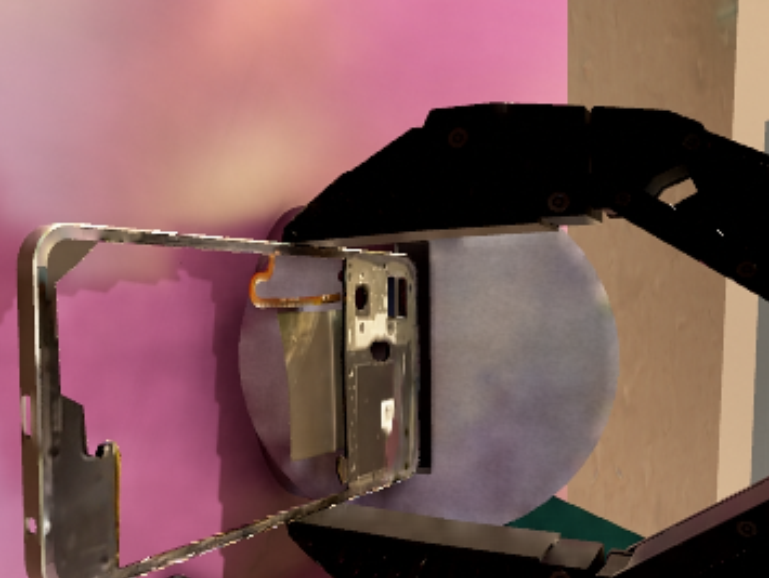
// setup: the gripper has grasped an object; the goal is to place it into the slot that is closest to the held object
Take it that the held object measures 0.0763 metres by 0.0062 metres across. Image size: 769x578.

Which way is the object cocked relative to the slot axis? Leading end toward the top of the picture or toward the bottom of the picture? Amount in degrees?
1 degree up
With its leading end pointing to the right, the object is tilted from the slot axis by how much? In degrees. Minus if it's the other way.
20
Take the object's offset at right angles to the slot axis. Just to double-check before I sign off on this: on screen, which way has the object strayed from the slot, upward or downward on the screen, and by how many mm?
Downward, 2.5 mm
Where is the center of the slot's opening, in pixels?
(412, 357)
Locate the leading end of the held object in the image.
(411, 365)
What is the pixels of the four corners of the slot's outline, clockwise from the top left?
(394, 242), (429, 240), (431, 474), (396, 472)
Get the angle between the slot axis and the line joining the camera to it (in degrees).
5
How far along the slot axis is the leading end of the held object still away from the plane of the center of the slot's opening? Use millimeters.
Unclear when looking along the axis: probably 0 to 29 mm. A look from the side would help.
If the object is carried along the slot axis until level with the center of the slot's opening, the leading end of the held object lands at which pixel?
(412, 364)
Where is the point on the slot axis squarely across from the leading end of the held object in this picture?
(412, 357)
